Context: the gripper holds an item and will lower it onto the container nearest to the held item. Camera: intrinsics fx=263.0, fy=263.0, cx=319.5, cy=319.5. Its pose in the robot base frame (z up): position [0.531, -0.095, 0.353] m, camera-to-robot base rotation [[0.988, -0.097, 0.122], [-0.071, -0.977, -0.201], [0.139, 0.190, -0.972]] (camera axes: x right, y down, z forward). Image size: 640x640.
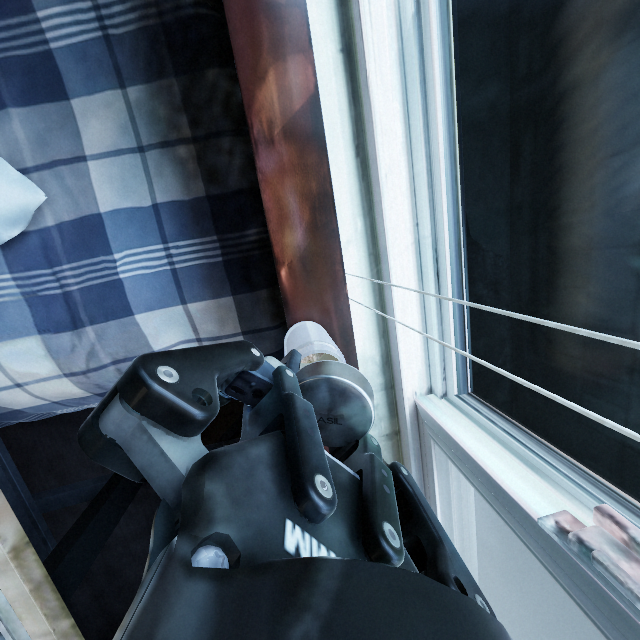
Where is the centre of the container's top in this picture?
[318, 378]
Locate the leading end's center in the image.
[330, 395]
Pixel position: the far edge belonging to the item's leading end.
[343, 426]
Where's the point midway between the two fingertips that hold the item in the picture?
[314, 383]
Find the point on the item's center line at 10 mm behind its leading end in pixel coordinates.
[328, 409]
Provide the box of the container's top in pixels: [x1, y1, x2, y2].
[289, 349, 347, 405]
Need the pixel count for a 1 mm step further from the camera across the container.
1.4
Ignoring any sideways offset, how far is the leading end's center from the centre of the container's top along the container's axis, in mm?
32 mm
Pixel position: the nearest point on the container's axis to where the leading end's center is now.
[327, 403]
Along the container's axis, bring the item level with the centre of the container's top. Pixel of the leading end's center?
[321, 372]
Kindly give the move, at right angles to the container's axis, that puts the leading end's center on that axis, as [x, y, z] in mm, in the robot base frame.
[-2.2, -3.8, 0.0]
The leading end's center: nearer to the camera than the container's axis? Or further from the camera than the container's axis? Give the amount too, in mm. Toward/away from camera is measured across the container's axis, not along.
3 mm nearer
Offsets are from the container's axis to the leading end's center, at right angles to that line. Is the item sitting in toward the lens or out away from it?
in
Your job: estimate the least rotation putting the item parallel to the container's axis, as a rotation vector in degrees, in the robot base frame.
[-12, 17, 0]
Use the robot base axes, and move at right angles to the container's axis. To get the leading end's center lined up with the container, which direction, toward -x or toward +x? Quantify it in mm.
2 mm -x
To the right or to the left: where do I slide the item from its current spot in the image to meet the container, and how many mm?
To the left, 3 mm
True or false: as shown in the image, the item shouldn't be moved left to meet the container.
False
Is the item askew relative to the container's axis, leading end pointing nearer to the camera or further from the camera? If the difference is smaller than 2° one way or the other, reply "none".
nearer
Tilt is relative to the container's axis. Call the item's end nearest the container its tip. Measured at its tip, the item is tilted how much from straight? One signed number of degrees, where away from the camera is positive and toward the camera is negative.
-8°
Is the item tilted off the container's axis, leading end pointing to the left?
no
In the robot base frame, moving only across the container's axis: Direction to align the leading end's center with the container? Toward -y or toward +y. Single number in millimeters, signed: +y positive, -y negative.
-4
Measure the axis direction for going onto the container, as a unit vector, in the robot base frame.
[0.00, 0.00, -1.00]
